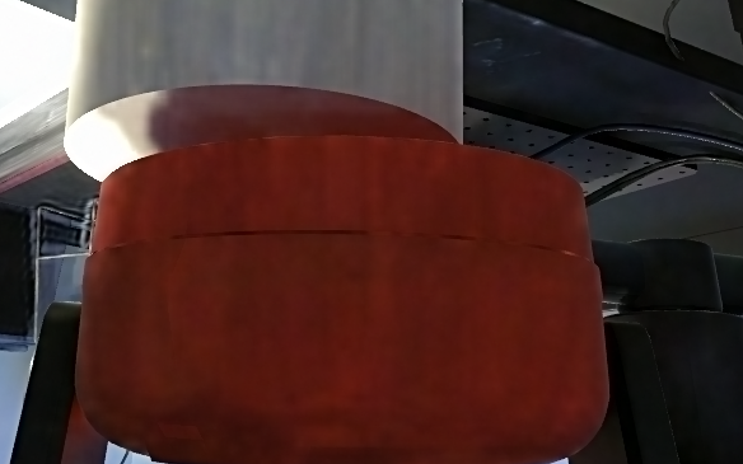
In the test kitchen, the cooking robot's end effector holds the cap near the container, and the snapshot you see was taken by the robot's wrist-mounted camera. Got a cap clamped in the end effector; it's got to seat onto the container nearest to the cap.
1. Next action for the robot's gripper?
Tilt the cap's tail end 4° toward the camera, pivoting on its leading end. Shift the cap 12.0 mm left and 6.2 mm away from the camera. Then slide it straight on.
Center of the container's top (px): (264, 167)
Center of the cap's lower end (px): (337, 202)
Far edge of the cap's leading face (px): (327, 240)
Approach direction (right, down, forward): [0.03, -0.91, 0.40]
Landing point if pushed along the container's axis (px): (338, 158)
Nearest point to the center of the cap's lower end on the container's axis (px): (262, 210)
